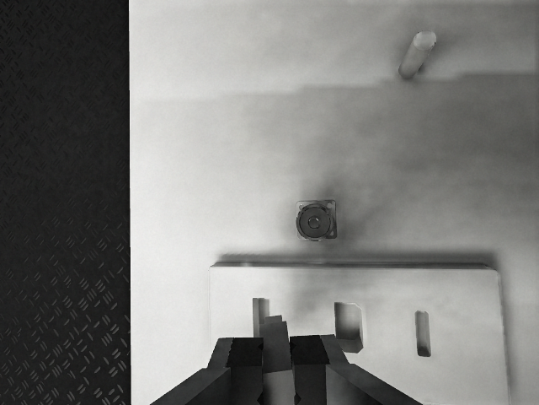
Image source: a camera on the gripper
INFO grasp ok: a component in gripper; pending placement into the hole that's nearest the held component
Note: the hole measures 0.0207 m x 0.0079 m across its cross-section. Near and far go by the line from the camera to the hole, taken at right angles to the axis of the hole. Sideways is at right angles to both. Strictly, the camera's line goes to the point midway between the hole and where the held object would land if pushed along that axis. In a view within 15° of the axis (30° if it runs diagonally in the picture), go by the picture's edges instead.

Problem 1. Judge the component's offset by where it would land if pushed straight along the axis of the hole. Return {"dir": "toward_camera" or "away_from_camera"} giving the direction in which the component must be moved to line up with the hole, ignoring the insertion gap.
{"dir": "away_from_camera"}
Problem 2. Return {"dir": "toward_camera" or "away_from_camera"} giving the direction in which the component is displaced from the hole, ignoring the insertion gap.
{"dir": "toward_camera"}
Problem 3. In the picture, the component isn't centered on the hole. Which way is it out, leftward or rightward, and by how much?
Rightward, 8.5 mm
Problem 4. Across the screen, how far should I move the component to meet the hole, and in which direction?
8.5 mm to the left
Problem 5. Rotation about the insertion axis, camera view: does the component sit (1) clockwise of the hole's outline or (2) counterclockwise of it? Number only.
2
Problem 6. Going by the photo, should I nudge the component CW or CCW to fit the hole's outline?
Nudge it 6° CW.
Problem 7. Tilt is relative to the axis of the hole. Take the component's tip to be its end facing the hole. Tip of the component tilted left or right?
Left
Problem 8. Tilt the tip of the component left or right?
Right
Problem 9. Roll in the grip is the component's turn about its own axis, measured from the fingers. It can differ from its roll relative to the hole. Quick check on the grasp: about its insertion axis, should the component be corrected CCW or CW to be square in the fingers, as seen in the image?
CW
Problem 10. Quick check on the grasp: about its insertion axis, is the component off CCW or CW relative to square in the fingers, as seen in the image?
CCW
